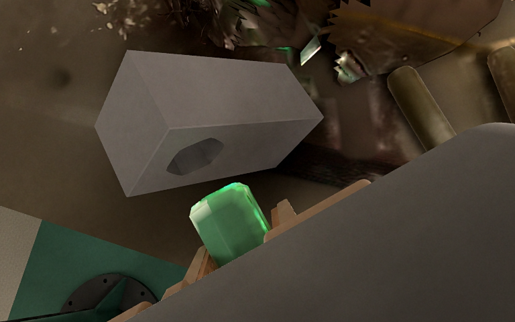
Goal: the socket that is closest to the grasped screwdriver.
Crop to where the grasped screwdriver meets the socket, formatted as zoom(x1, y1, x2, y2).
zoom(70, 70, 250, 250)
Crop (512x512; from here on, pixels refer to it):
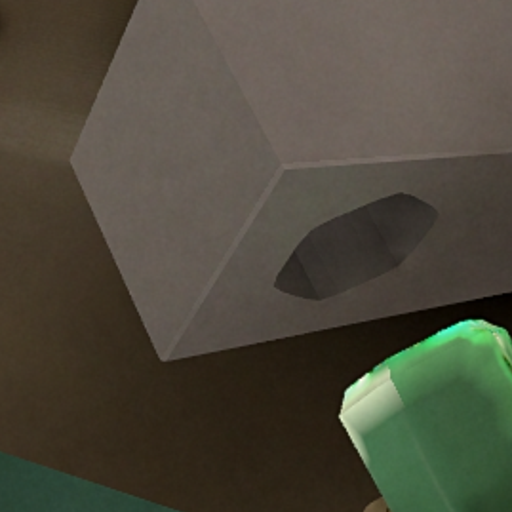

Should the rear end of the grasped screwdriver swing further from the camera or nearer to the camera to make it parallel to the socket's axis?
nearer

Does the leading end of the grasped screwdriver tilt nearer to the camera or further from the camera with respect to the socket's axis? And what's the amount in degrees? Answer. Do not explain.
nearer, 11.2 deg

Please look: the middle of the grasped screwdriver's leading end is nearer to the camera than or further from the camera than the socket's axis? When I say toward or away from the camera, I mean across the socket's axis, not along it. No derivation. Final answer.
nearer

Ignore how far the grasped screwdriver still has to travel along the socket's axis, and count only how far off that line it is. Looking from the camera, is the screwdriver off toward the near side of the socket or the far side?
Near side
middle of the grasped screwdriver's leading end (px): (412, 349)
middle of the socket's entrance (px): (358, 249)
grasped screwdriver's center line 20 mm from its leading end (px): (485, 485)
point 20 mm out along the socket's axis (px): (423, 367)
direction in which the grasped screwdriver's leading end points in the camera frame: [-0.48, -0.86, 0.15]
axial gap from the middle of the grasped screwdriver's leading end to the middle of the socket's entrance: 18.4 mm
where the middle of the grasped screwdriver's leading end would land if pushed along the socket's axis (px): (351, 238)
